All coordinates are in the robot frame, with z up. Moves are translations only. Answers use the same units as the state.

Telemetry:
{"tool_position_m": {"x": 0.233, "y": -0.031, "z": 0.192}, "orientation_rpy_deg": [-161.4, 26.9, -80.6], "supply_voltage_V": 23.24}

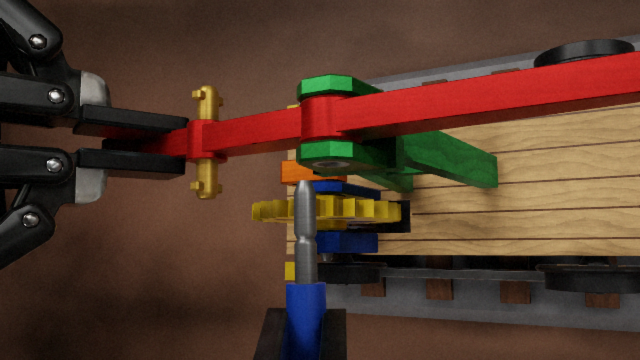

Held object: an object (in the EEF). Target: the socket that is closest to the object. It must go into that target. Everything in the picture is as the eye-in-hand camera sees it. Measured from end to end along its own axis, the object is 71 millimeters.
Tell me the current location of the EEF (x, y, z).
{"x": 0.233, "y": -0.031, "z": 0.192}
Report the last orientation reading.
[-161.4, 26.9, -80.6]
